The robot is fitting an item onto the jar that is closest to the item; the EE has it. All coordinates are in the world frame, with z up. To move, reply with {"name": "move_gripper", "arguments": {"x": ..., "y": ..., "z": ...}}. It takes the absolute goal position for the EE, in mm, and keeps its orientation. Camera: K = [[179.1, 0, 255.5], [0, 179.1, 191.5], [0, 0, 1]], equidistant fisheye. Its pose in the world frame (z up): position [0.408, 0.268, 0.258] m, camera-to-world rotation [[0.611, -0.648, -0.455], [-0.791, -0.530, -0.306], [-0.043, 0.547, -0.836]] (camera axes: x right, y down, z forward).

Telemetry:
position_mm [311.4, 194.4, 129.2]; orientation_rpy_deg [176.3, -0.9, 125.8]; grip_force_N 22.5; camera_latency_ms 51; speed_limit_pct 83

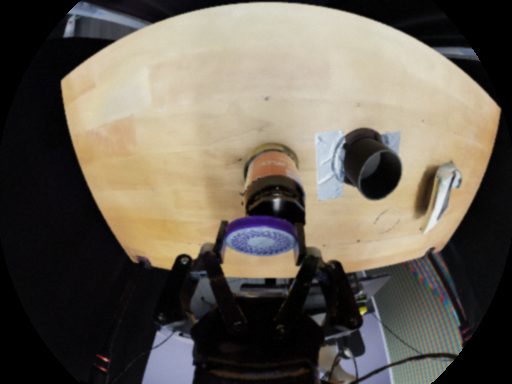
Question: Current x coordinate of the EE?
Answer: 311.4
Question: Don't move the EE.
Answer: {"name": "move_gripper", "arguments": {"x": 311.4, "y": 194.4, "z": 129.2}}
